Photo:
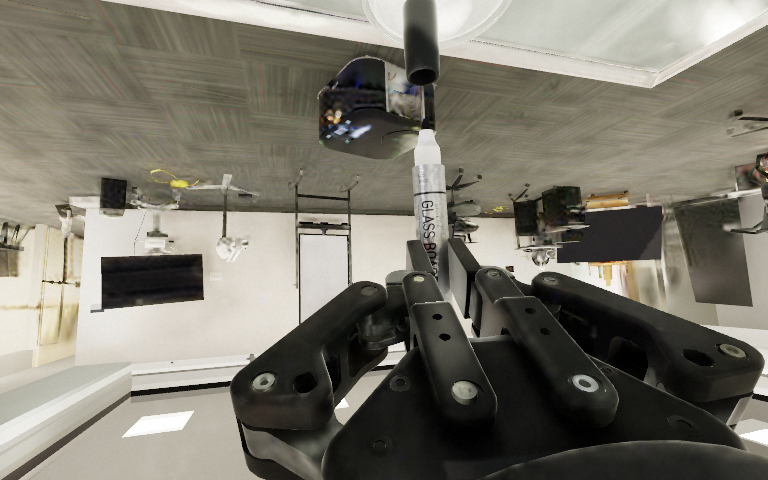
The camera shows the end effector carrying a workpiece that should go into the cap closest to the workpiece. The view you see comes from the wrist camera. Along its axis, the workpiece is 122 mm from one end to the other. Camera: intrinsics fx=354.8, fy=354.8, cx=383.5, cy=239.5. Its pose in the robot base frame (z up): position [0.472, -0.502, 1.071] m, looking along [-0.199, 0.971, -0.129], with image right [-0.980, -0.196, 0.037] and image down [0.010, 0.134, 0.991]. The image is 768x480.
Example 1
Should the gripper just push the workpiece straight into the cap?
No. Swing the workpiece's rear end 6 degrees towards the camera, pivoting on its leading end. Then push it straight in.

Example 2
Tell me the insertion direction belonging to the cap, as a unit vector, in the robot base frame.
[0.00, 0.00, -1.00]

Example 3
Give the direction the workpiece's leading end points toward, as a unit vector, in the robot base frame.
[0.04, -0.10, -0.99]

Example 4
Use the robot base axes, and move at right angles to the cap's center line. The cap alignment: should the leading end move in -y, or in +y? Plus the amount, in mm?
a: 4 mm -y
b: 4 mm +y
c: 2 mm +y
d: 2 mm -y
d
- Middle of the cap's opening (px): (423, 77)
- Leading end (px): (425, 118)
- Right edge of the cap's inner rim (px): (436, 75)
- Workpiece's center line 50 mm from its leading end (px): (431, 220)
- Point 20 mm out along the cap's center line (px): (425, 115)
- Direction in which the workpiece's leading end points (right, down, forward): [-0.06, -1.00, 0.03]
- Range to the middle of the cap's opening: 19.2 cm
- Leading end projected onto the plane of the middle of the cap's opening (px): (423, 79)
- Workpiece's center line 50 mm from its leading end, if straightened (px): (430, 219)
